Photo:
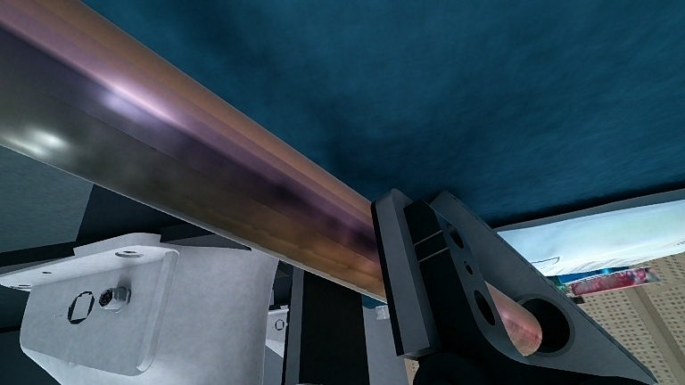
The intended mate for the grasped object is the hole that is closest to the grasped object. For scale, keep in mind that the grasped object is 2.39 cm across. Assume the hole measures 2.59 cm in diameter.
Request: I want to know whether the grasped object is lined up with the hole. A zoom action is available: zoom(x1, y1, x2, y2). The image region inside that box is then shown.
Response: zoom(440, 205, 620, 385)
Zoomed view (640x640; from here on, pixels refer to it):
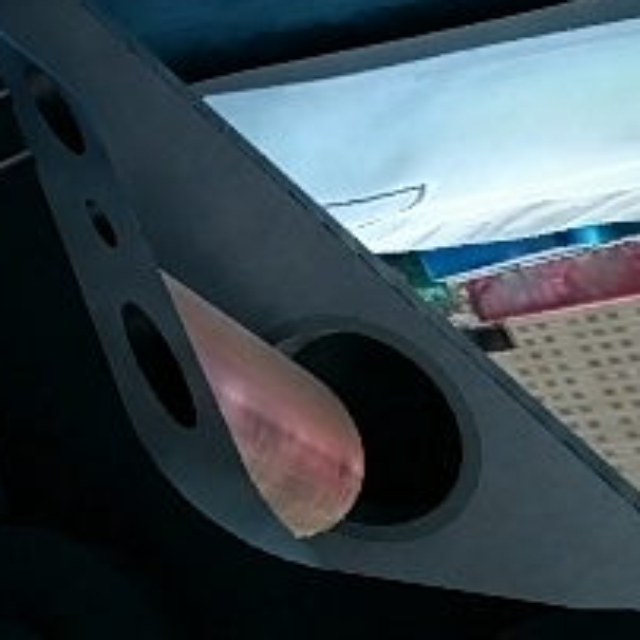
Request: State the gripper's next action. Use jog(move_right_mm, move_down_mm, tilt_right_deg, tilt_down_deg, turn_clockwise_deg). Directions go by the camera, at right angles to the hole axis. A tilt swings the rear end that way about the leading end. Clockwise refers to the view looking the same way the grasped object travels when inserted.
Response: jog(9.1, -3.1, 5, 14, 0)
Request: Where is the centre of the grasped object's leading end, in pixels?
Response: (272, 446)
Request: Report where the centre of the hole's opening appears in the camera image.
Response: (348, 424)
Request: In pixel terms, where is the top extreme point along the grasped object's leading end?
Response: (261, 362)
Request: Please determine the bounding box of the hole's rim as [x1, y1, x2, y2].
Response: [248, 329, 461, 525]
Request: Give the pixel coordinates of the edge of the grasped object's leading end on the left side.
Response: (187, 443)
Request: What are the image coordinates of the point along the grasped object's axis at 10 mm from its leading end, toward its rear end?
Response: (246, 432)
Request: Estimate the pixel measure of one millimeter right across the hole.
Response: 8.0
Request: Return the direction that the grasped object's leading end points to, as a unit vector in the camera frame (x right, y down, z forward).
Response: [0.70, 0.47, 0.54]
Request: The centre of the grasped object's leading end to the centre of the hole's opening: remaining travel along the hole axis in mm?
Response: Can't tell exactly when looking along the axis: about 3 to 23 mm. A look from the side would settle it.
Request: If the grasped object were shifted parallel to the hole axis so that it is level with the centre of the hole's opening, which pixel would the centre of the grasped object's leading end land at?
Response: (282, 443)
